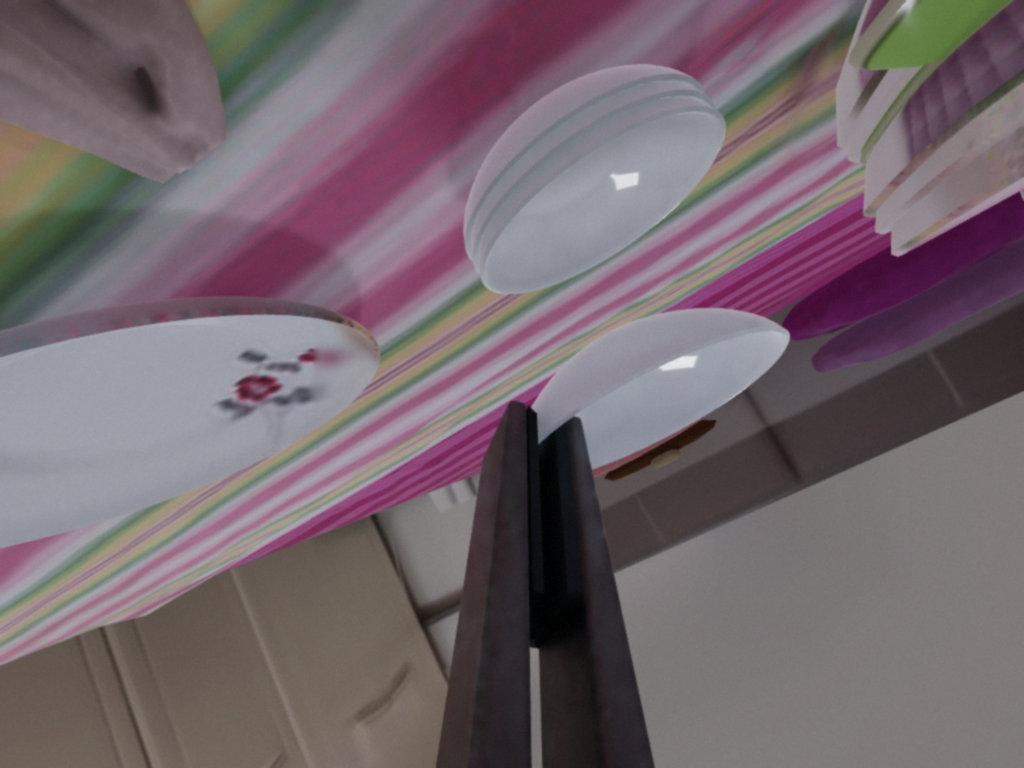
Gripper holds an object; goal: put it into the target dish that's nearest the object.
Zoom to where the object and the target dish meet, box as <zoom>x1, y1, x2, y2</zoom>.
<zoom>220, 0, 830, 610</zoom>
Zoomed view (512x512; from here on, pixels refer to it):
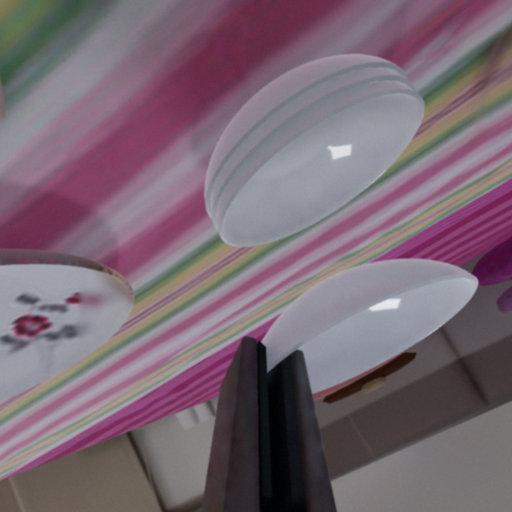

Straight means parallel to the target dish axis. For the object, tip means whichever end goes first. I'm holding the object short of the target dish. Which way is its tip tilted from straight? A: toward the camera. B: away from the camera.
B

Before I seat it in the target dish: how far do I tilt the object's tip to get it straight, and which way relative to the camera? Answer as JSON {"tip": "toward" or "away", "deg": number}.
{"tip": "toward", "deg": 13}

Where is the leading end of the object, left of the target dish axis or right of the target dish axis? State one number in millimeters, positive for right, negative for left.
-16

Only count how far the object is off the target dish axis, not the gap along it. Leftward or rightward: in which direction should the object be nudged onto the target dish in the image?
Rightward

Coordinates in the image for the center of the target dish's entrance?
(319, 183)

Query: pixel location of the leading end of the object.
(332, 300)

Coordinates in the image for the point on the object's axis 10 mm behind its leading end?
(346, 325)

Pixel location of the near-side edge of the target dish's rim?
(299, 136)

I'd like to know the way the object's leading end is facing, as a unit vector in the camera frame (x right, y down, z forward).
[-0.39, -0.84, 0.38]

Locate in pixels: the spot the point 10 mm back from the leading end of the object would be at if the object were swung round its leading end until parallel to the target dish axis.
(347, 326)

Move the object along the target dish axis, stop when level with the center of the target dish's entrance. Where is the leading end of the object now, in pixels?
(278, 207)
